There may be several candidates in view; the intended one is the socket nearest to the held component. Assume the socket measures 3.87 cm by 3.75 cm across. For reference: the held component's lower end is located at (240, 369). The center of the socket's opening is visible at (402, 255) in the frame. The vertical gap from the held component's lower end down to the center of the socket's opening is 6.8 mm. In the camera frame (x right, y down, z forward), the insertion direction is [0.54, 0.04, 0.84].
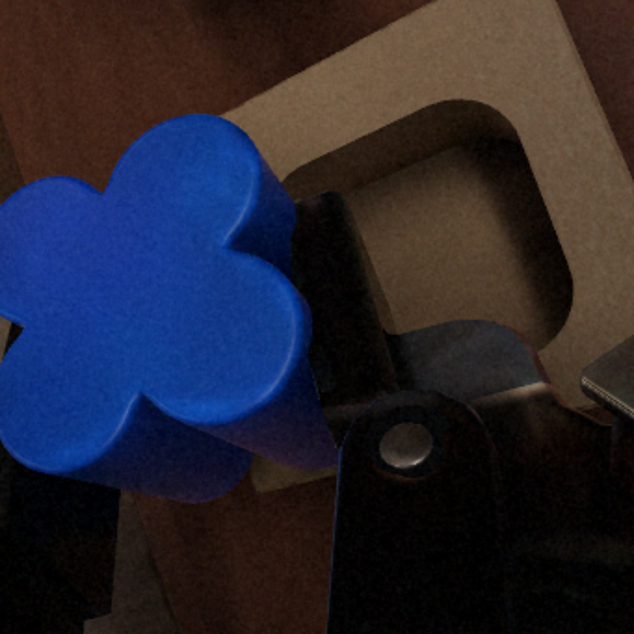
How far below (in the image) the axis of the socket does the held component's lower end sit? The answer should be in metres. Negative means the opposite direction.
0.0190
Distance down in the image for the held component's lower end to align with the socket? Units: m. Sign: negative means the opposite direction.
-0.0190
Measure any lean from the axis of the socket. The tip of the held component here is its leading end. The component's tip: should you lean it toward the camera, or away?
toward
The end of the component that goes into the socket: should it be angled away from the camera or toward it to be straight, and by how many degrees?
Toward the camera, 5°
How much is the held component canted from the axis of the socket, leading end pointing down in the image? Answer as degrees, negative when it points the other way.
14
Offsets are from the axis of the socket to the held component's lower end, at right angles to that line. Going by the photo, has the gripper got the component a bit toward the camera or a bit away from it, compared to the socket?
A bit away from the camera, 20.0 mm.
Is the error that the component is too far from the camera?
Yes
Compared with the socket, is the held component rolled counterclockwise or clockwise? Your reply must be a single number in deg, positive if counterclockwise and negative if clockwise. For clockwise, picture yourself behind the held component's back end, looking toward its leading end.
1
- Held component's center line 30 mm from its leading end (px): (157, 313)
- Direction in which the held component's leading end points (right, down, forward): [0.43, 0.28, 0.86]
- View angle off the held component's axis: 23°
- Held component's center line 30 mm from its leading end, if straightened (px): (127, 373)
